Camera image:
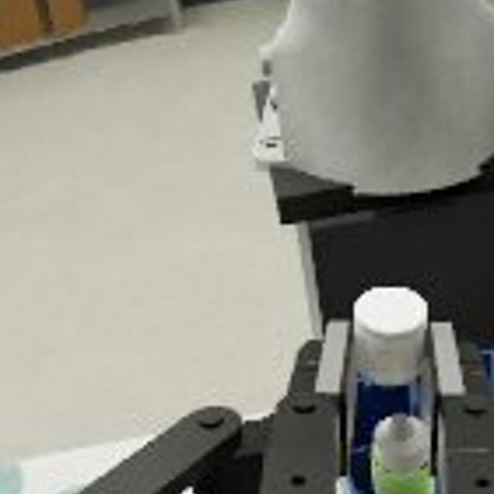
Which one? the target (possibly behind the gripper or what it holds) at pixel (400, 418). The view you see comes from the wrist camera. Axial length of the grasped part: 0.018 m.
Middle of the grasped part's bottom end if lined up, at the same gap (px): [397, 375]
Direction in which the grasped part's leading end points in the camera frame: [-0.01, 0.73, 0.69]
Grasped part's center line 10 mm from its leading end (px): [390, 333]
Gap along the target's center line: 16.0 mm
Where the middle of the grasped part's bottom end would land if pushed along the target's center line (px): [393, 405]
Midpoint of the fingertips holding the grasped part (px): [389, 368]
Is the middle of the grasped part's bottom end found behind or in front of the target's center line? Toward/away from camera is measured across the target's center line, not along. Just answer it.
Behind
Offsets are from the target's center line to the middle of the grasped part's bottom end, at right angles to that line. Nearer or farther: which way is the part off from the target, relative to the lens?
Farther
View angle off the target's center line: 43°
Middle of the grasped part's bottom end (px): [389, 362]
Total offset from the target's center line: 5.3 mm
